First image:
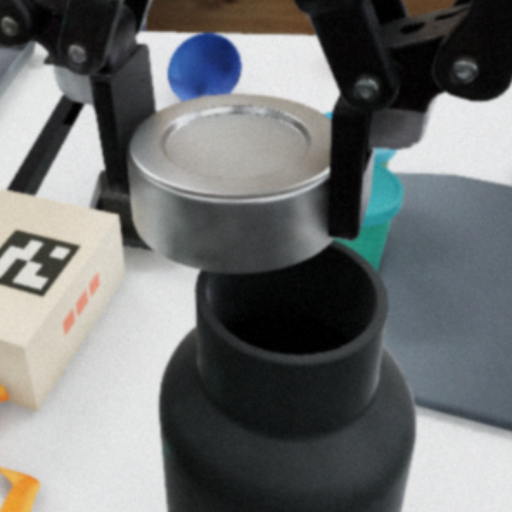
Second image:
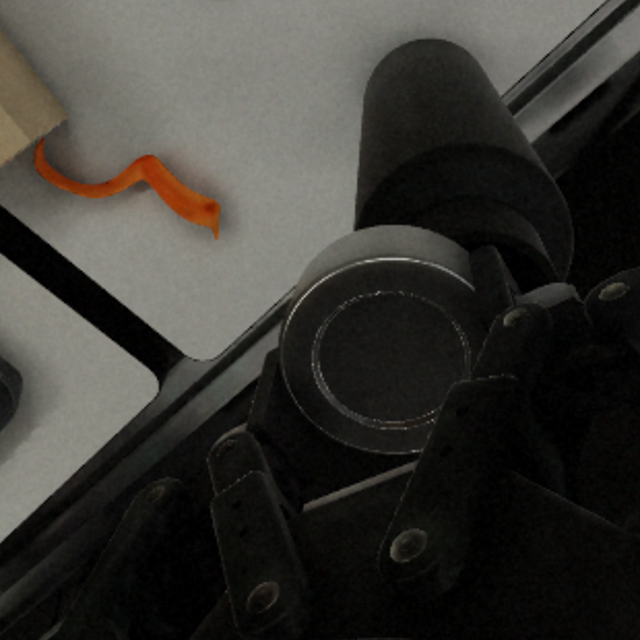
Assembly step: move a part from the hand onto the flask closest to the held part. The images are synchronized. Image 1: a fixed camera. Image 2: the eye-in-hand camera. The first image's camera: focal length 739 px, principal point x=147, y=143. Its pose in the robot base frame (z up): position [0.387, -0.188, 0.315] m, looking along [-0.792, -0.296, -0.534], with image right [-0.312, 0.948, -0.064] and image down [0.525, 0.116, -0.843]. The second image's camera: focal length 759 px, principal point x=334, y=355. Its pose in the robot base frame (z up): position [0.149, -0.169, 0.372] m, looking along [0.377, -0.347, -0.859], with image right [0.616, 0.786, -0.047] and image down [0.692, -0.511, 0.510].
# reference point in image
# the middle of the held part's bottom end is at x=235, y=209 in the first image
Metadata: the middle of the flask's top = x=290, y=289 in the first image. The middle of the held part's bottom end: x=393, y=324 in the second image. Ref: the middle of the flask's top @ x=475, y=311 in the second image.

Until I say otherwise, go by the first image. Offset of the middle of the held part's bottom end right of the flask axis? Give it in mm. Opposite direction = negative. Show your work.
Leading end at x=235, y=209, flask at x=290, y=289
Gap along the axis ≈ 11.1 mm
Pushed straight on, it lands at x=235, y=240
Its miss has a component of 55.2 px left
Scale that way ≈ 3.79 px/mm
Offset = 55.2 / 3.79 = 14.6 mm
=> -14.6
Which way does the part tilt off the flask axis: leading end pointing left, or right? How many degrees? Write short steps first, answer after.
Leading end at x=235, y=209
20 mm back along its center line: x=235, y=144
If it were straight, that would be at x=235, y=147
The difference has a component of 1.0 px left
At about 3.91 px/mm, that's 1.0 / 3.91 = 0.3 mm
Its rear end leans asin(0.3 / 20) = 1° that way, so its leading end points right
=> Right, 1°
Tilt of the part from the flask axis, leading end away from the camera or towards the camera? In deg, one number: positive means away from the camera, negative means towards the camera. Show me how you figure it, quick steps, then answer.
Leading end at x=235, y=209
20 mm back along its center line: x=235, y=144
If it were straight, that would be at x=235, y=147
The difference has a component of 2.6 px away from the camera
At about 2.1 px/mm, that's 2.6 / 2.1 = 1.2 mm
Its rear end leans asin(1.2 / 20) = 3° that way, so its leading end points towards the camera
=> -3
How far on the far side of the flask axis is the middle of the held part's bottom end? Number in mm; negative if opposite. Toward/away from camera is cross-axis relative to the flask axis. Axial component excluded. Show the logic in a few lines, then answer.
The first image: leading end at x=235, y=209, flask at x=290, y=289
The second image: leading end at x=393, y=324, flask at x=475, y=311
Let g be the gap along the axis, d the offset away from the first image's camera, and s the offset to the right in the first image
s ≈ -14.6 mm
In the first image it looks 20.1 mm out along the axis: 0.73 g + 0.69 d + 0.04 s = 20.1
In the second image it looks -2.1 mm out along the axis: 0.47 g - 0.76 d - 0.45 s = -2.1
Solving: g = 11.1 mm, d = 18.3 mm
=> +18.3
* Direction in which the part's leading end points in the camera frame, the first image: [0.07, 0.87, 0.48]
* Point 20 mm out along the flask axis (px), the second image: x=484, y=347
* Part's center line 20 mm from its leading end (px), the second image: x=391, y=360
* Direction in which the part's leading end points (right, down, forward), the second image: [0.10, -0.48, 0.87]
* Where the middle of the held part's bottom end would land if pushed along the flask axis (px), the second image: x=393, y=305
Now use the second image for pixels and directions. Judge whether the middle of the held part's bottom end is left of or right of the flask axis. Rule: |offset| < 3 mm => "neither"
Left
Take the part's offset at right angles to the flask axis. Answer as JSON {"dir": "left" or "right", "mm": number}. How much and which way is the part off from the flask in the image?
{"dir": "left", "mm": 22.7}
